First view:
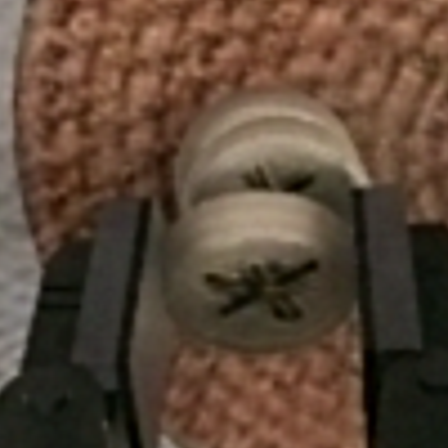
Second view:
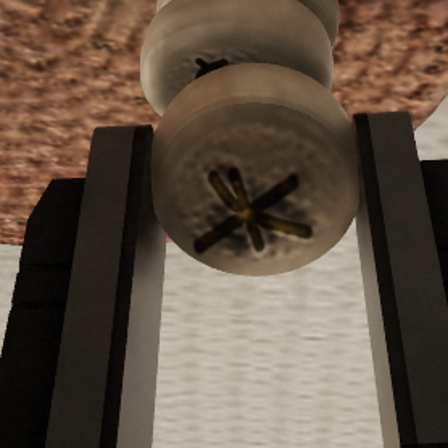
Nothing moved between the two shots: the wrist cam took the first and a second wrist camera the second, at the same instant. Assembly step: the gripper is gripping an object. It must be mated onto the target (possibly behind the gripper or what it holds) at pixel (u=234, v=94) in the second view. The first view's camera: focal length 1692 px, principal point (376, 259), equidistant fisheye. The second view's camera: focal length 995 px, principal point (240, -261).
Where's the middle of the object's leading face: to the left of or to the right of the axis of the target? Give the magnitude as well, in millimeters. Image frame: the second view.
right, 3.0 mm
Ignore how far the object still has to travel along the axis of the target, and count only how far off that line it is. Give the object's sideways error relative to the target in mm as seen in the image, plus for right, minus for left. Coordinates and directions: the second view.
+3.0 mm
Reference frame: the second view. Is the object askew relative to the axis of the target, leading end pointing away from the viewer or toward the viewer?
away
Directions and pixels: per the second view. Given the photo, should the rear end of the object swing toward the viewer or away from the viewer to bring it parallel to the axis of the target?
away
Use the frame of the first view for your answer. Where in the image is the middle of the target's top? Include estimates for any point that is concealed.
(279, 225)
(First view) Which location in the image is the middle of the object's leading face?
(259, 248)
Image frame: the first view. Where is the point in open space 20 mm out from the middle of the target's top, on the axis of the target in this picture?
(287, 301)
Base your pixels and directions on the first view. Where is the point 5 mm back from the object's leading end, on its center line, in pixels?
(259, 278)
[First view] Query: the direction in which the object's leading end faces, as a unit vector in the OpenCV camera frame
[-0.05, -0.78, 0.62]
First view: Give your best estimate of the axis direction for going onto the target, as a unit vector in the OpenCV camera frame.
[-0.10, -0.50, 0.86]
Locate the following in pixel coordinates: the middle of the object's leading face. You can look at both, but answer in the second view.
(255, 145)
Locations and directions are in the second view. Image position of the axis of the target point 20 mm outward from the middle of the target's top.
(225, 244)
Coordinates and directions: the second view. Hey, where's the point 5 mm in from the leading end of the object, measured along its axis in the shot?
(255, 172)
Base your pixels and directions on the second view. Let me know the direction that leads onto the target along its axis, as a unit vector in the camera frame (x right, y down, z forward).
[0.05, -0.59, 0.80]
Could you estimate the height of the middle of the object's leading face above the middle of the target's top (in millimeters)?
7.1 mm
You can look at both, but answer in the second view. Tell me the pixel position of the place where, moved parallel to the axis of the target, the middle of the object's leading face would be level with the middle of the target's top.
(257, 96)
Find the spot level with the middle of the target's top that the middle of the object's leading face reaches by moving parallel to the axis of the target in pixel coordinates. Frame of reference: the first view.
(257, 222)
